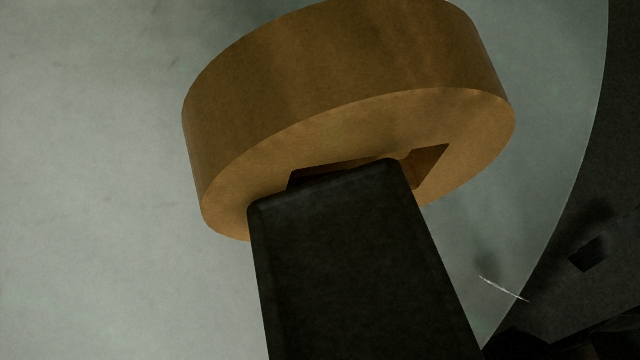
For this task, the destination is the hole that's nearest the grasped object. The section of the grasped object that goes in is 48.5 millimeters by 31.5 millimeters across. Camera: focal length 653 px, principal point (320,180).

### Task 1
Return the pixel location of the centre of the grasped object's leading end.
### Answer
(331,210)
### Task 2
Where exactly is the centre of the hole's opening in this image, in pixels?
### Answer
(360,180)
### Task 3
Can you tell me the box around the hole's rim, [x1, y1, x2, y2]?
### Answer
[277, 142, 451, 215]
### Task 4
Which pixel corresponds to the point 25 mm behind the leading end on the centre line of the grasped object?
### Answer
(348,270)
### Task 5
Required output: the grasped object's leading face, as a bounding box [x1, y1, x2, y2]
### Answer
[248, 153, 406, 261]
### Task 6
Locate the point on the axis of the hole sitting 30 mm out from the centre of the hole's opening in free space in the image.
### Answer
(389,267)
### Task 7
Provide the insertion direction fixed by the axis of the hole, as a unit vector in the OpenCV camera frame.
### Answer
[-0.27, -0.89, 0.38]
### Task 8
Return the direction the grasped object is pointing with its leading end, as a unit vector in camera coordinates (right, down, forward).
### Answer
[-0.19, -0.67, 0.72]
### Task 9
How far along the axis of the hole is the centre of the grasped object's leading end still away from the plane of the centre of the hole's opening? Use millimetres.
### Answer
7 mm
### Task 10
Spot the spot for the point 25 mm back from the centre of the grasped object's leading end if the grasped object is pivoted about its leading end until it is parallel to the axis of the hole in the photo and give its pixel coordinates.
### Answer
(353,284)
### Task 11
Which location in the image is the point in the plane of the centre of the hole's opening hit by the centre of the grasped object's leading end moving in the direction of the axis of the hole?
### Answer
(325,191)
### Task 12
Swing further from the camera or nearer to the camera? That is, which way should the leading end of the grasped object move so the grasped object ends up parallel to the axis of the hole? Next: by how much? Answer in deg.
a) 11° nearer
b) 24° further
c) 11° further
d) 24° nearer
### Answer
d
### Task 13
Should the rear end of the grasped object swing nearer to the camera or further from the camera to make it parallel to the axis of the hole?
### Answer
further
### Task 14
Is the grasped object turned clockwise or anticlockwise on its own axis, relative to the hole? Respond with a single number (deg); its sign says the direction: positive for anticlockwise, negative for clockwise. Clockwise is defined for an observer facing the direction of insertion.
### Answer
19
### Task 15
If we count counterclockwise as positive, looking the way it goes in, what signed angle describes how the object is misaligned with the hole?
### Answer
19°
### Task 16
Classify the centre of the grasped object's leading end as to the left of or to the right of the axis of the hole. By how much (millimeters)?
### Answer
12 mm left
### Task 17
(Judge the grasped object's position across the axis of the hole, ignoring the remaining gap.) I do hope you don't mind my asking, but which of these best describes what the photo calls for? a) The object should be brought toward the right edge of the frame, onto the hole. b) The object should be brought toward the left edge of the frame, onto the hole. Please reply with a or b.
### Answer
a
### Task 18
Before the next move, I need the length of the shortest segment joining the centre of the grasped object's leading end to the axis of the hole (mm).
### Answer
12
